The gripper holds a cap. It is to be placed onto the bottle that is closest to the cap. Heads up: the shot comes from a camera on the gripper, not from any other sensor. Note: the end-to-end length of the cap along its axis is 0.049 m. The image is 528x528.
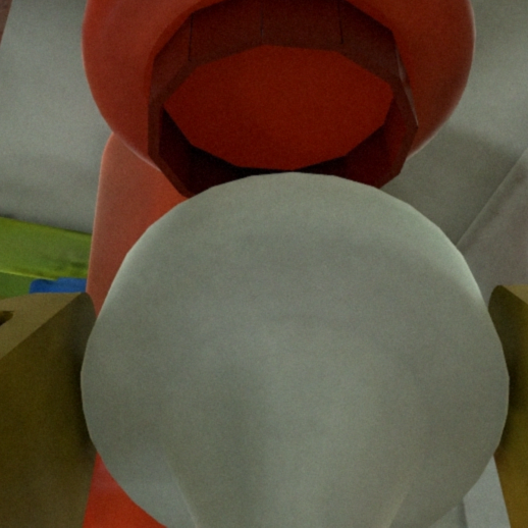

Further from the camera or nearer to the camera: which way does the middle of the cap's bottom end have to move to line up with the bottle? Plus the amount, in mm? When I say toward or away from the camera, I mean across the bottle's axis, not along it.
2 mm nearer
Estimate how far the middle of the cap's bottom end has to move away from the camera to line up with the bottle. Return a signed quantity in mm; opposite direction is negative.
-2
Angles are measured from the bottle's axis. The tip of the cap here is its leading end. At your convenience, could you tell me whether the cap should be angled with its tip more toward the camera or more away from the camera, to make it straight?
Toward
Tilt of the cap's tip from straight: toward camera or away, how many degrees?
Away, 27°
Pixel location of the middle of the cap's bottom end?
(293, 340)
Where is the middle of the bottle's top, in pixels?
(281, 142)
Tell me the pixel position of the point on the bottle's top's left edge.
(146, 149)
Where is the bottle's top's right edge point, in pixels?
(416, 136)
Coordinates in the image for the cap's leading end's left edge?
(108, 344)
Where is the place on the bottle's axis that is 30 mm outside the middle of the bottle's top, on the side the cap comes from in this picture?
(291, 358)
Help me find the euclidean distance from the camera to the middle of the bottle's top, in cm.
9.6 cm
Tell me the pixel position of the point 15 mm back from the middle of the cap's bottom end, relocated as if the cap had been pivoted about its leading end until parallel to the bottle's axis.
(300, 482)
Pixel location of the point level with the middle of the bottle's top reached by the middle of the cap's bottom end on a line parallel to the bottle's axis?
(284, 152)
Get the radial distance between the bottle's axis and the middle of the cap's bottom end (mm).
2
